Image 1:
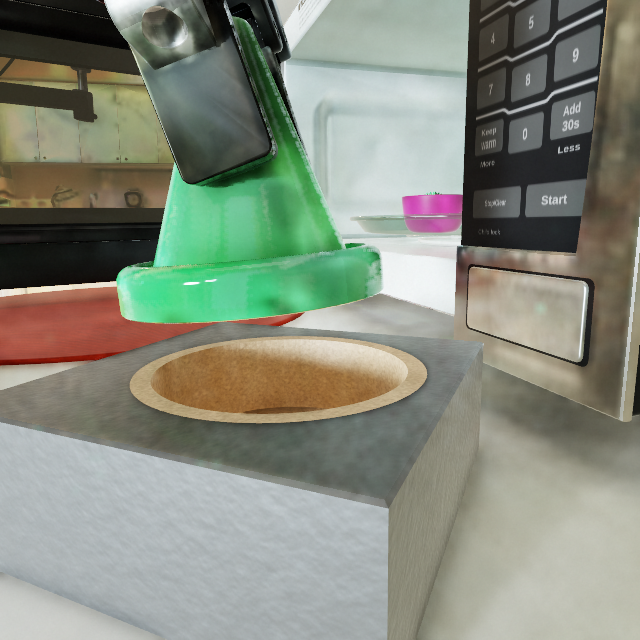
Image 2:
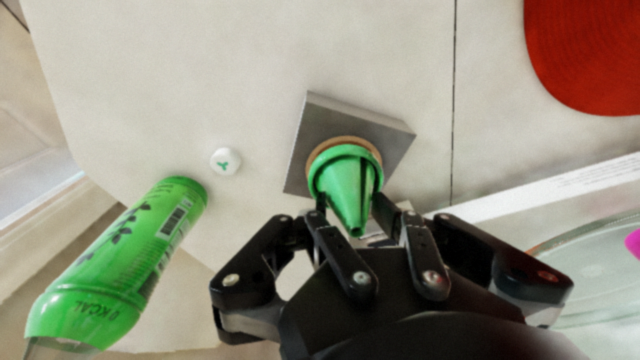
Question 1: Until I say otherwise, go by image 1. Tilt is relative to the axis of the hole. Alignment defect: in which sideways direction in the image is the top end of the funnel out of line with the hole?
Left
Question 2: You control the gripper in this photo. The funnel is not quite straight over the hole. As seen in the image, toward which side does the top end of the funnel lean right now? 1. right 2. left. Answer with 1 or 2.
2
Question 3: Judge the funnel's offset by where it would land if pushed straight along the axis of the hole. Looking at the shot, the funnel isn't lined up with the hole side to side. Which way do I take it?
Right
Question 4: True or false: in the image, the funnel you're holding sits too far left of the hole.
True
